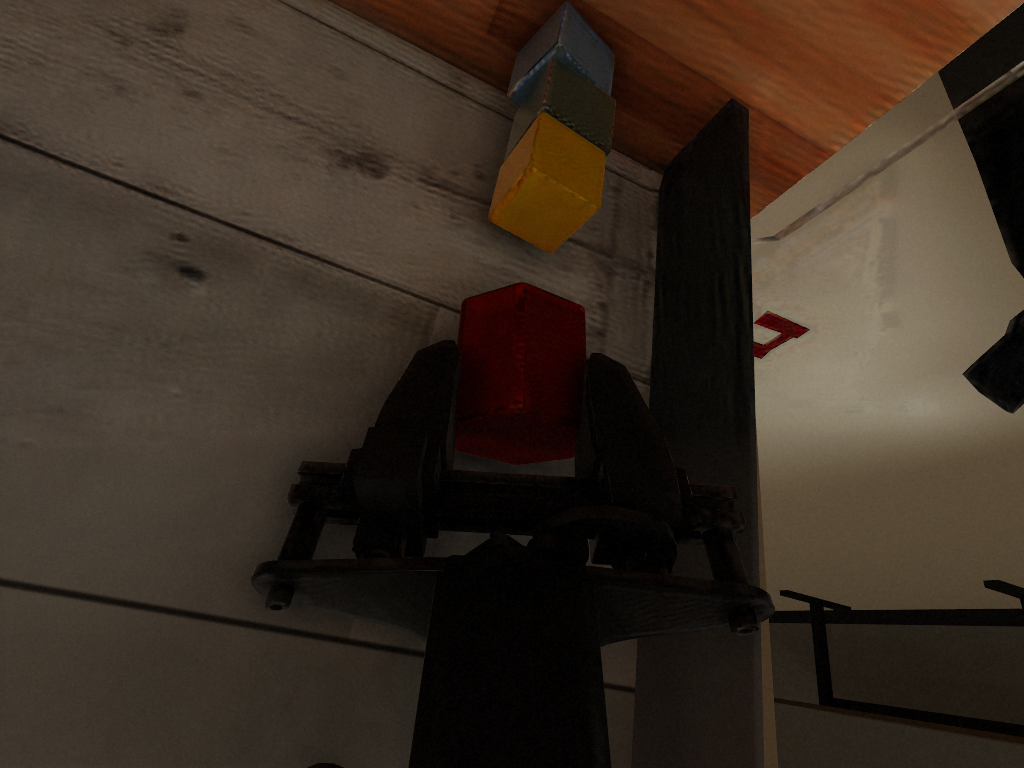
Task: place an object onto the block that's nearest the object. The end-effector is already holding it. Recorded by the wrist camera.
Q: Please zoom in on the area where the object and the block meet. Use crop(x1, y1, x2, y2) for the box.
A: crop(300, 150, 670, 520)
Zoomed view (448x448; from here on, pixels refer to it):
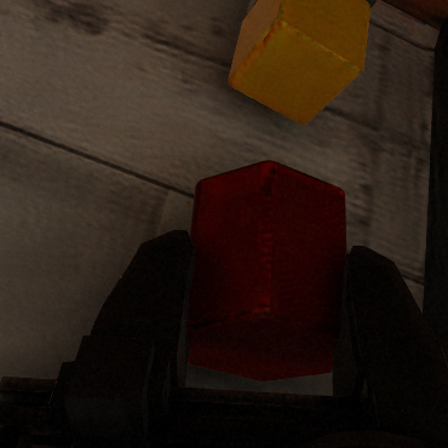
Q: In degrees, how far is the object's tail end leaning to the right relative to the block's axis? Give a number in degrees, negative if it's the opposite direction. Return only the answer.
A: +6.4
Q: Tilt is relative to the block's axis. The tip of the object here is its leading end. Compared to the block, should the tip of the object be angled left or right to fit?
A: Right.
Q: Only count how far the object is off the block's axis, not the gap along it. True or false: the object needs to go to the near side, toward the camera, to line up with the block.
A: True
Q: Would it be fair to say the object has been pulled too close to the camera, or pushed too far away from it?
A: pushed
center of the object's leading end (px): (268, 208)
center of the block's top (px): (292, 79)
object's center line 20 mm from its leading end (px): (265, 275)
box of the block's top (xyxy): [226, 21, 362, 128]
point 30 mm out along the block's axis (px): (277, 162)
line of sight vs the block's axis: 44.7°
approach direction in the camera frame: [0.16, -0.87, 0.46]
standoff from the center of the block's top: 0.042 m
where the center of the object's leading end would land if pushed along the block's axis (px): (289, 92)
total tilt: 6.5°
